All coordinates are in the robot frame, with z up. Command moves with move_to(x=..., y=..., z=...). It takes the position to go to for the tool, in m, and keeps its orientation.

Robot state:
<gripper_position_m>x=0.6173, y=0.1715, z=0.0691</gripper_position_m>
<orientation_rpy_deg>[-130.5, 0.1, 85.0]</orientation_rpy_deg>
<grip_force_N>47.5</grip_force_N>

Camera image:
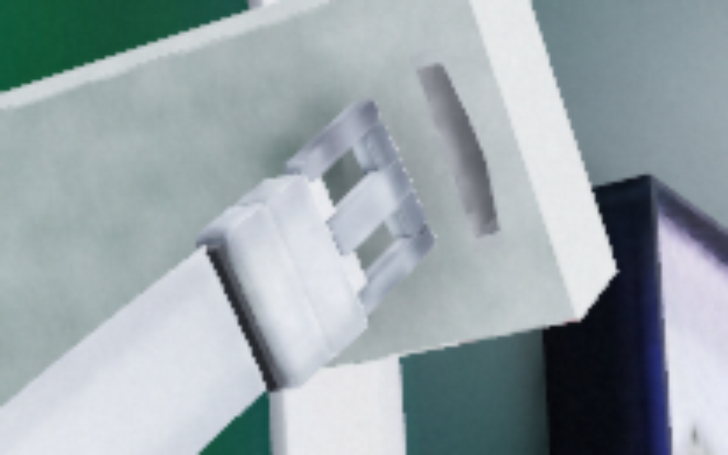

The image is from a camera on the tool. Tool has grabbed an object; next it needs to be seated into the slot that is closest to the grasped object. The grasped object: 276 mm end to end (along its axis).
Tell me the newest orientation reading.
[-130.5, 0.1, 85.0]

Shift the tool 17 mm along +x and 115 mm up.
move_to(x=0.6343, y=0.1715, z=0.1841)
